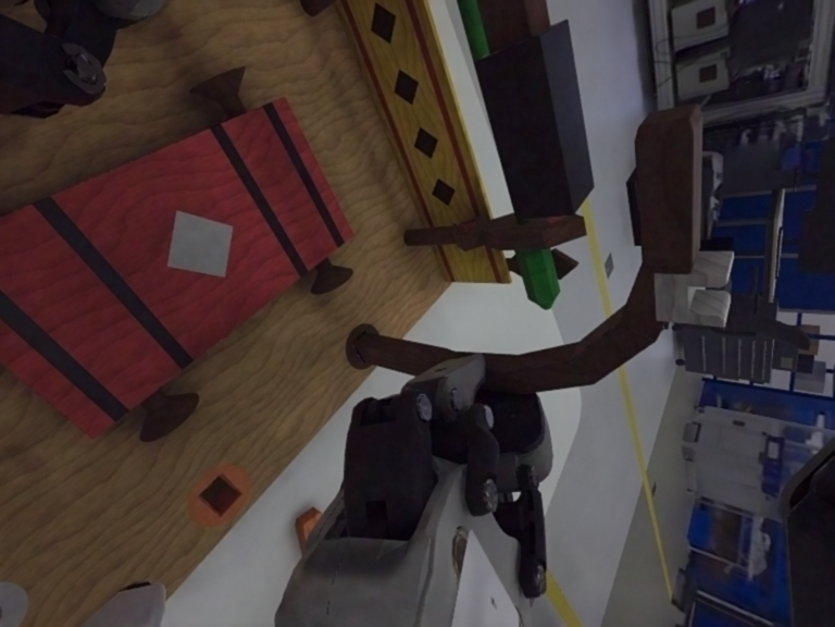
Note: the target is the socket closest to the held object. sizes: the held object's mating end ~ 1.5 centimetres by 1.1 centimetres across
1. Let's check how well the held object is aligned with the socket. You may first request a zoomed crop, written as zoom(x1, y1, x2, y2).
zoom(330, 280, 450, 400)
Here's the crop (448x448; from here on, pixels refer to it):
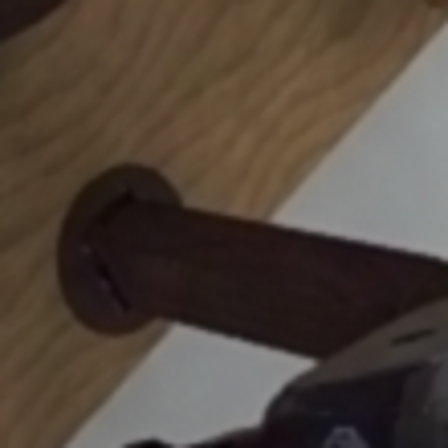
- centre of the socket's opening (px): (125, 249)
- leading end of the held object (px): (125, 252)
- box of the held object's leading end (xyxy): [88, 200, 161, 303]
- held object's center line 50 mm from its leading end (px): (367, 308)
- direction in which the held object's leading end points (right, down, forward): [-0.75, -0.10, 0.65]
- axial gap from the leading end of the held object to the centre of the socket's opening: 2.3 mm
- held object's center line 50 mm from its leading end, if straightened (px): (364, 299)
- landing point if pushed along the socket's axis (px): (116, 250)
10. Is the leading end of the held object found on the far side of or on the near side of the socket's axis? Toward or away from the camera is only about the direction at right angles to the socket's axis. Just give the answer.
near side
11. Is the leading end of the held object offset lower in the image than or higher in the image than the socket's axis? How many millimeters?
lower, 0.4 mm
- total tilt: 2°
